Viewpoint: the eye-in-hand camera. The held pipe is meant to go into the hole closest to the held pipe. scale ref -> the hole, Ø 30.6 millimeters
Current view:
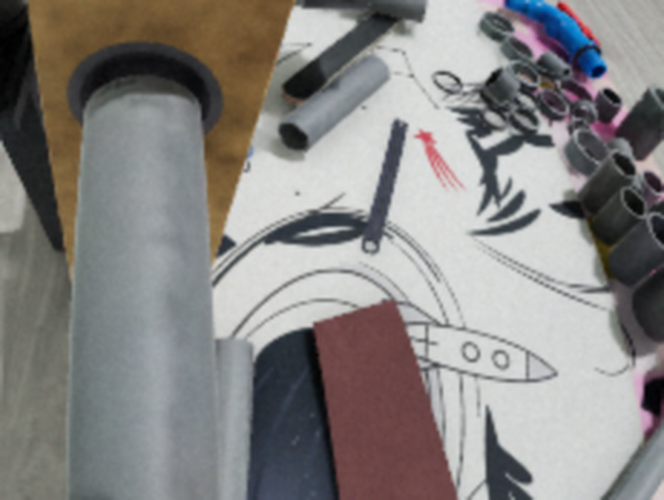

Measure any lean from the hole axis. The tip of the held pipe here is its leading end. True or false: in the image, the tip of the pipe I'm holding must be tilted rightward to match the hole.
True
